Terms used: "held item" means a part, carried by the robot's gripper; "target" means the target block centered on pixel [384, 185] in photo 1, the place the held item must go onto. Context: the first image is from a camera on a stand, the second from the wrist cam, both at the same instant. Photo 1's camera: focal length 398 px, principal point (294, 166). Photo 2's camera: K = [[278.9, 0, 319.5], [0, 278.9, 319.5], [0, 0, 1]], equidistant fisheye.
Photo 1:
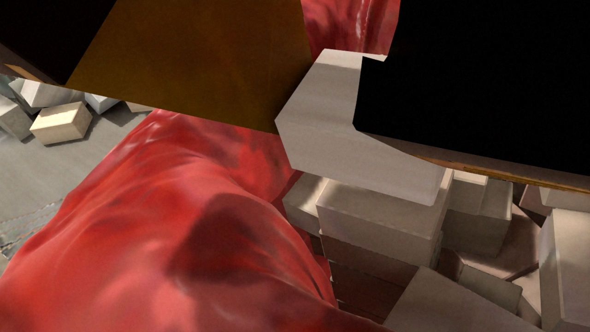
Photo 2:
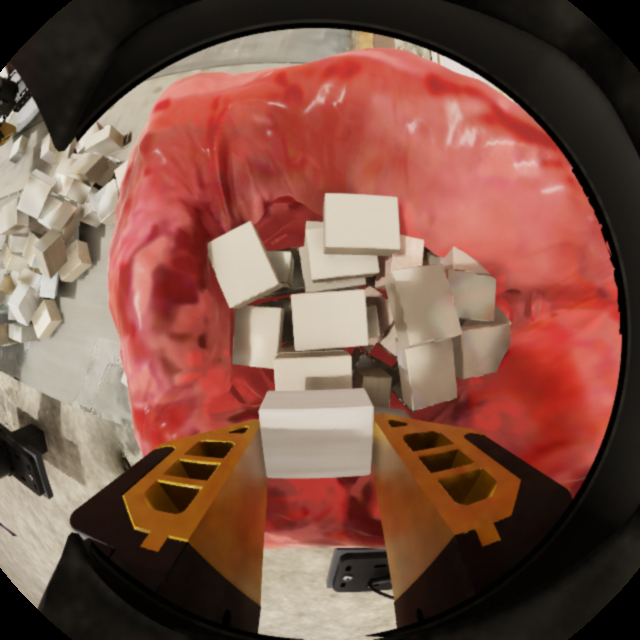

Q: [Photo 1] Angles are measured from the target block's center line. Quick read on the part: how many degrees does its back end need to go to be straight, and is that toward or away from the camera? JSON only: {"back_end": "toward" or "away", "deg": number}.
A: {"back_end": "away", "deg": 4}

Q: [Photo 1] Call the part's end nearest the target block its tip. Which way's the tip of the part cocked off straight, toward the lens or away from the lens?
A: Away

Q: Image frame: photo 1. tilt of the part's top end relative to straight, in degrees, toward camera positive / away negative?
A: +4°

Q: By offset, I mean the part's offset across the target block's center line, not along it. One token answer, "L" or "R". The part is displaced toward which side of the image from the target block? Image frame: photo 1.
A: L

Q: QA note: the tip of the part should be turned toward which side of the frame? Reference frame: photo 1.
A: Left

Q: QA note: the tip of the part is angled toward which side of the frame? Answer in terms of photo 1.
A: Right

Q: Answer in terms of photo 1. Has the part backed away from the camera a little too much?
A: No

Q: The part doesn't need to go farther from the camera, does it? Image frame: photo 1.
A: Yes, it does.
